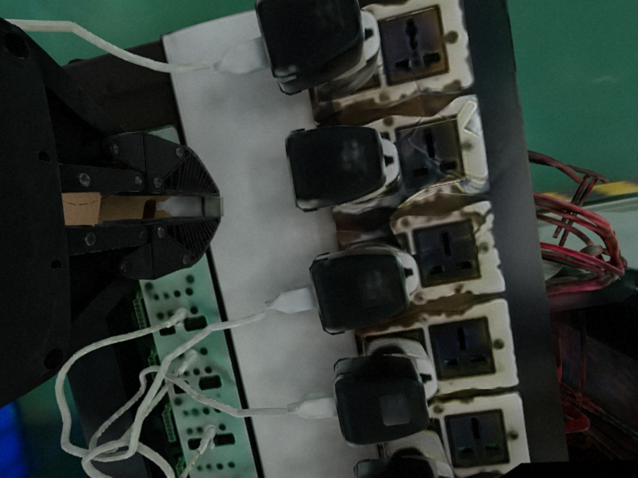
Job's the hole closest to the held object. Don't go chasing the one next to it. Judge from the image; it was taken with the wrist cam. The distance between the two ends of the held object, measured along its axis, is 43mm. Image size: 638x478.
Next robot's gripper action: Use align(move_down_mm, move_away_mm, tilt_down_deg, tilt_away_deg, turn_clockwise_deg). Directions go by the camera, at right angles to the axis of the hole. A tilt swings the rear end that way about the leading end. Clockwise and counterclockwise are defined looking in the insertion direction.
align(7.3, -3.1, 12, 7, 0)
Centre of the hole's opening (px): x=148, y=215
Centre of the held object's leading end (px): x=158, y=205
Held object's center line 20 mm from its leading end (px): x=187, y=206
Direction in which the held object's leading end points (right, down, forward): [-0.99, -0.03, 0.12]
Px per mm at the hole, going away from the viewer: 0.9
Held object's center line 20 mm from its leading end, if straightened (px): x=188, y=213
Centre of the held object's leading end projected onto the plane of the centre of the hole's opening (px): x=154, y=205
